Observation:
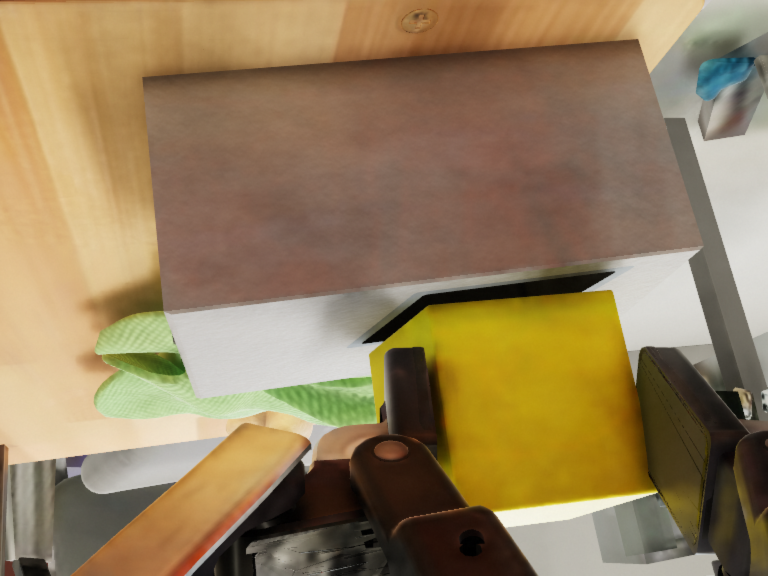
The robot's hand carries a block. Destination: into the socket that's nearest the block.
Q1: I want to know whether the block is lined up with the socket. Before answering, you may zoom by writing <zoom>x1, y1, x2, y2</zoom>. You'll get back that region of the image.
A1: <zoom>240, 60, 710, 530</zoom>
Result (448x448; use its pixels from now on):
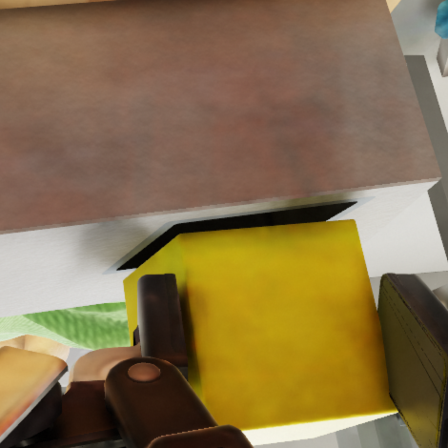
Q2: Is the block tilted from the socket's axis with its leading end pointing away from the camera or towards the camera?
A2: Away
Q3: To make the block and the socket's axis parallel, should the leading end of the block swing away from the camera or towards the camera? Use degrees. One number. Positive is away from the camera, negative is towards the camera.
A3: -3.6
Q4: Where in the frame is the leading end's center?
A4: [233, 250]
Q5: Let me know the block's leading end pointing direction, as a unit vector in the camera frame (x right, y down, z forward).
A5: [-0.13, -0.92, 0.38]
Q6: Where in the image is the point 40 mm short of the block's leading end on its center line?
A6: [267, 431]
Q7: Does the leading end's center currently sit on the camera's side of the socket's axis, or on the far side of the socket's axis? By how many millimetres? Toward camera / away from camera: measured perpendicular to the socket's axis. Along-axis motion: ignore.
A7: Far side, 2 mm
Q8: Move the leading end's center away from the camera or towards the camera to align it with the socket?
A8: Towards
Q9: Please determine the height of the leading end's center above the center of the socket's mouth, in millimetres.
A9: 3 mm
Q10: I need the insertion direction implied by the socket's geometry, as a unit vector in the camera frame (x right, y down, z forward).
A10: [-0.17, -0.93, 0.33]
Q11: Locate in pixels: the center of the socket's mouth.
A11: [231, 237]
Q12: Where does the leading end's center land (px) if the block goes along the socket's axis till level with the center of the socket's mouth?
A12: [231, 239]
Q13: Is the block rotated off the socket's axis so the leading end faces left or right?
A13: Right
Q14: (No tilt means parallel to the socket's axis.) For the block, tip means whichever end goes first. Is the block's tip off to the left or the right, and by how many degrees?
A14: The right, 1.5°
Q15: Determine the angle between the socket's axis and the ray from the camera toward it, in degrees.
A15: 73.7°
